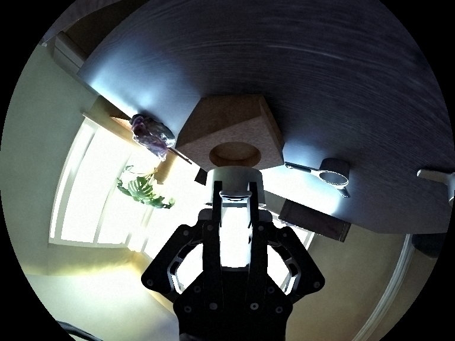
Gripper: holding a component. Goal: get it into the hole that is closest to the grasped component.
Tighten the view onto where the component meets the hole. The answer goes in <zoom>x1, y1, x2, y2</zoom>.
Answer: <zoom>170, 110, 300, 240</zoom>
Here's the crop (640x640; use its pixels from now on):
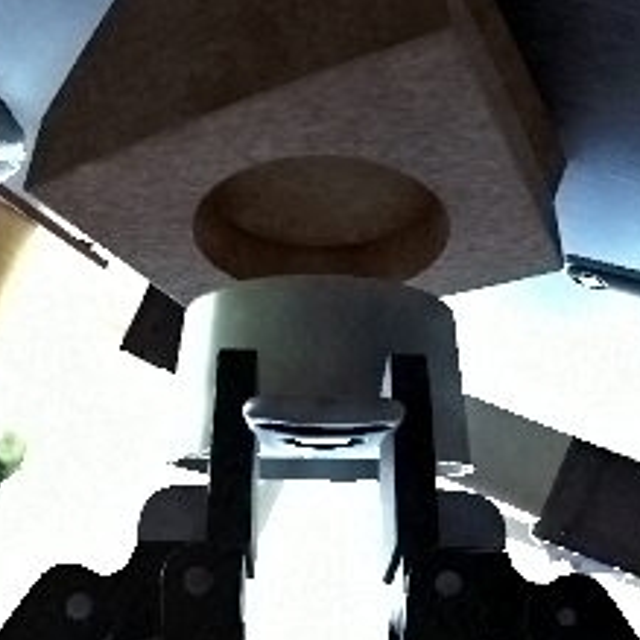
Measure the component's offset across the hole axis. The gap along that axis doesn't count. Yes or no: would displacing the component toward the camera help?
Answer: No
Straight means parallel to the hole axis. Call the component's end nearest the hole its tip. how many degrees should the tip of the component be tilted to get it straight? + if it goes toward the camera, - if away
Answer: -10.8°
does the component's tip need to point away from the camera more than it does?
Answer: yes
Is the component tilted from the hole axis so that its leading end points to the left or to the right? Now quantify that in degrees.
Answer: Right, 0.3°
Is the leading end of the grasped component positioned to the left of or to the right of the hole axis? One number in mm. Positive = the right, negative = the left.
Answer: 0
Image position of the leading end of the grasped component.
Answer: (320, 316)
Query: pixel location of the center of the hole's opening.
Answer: (321, 236)
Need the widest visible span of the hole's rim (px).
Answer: 258 px
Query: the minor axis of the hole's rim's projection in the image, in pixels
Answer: 141 px
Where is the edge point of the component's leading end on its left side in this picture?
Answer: (188, 314)
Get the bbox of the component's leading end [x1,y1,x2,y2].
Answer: [186, 272, 454, 347]
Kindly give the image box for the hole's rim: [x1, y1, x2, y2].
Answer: [192, 155, 450, 297]
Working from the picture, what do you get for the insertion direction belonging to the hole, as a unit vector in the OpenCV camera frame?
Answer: [0.03, -0.88, 0.47]
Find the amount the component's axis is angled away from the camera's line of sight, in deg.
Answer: 74.0°
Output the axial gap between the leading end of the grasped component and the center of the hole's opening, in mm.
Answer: 33 mm
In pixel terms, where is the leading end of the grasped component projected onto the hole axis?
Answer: (320, 328)
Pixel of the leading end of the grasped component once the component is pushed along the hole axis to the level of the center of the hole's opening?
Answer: (321, 222)
